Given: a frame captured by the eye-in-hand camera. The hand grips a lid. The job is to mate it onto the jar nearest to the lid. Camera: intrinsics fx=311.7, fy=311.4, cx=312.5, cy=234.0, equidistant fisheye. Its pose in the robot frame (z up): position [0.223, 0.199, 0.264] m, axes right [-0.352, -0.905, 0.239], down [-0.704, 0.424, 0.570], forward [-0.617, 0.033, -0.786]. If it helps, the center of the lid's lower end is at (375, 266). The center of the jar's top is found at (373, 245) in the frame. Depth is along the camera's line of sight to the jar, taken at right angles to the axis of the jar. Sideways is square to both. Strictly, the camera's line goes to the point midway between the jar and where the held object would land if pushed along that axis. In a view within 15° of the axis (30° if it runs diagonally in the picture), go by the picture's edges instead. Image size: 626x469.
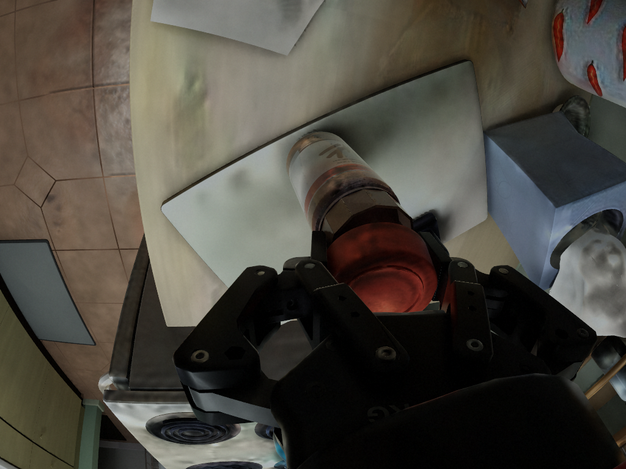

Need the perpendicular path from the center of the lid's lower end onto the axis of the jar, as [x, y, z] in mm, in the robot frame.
[4.6, -4.2, 0.0]
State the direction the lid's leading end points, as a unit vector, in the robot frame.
[-0.07, -0.23, -0.97]
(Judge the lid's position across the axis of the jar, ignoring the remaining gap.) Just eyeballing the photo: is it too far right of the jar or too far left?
It's too far left.
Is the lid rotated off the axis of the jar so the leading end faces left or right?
Right
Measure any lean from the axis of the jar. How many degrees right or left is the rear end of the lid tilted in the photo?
12° left.
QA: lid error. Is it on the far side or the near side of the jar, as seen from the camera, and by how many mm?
Far side, 3.8 mm
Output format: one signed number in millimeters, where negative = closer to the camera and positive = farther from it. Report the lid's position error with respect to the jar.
3.8
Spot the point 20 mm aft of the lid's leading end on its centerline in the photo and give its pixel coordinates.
(382, 296)
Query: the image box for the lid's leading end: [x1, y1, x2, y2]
[321, 221, 428, 302]
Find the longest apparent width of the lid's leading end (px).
109 px
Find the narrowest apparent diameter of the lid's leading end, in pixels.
78 px
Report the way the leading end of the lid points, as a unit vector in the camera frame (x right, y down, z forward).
[0.00, -0.60, 0.80]
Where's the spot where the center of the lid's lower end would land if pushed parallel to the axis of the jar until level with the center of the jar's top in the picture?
(368, 254)
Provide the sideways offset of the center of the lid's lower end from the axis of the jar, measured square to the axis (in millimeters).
6.2 mm
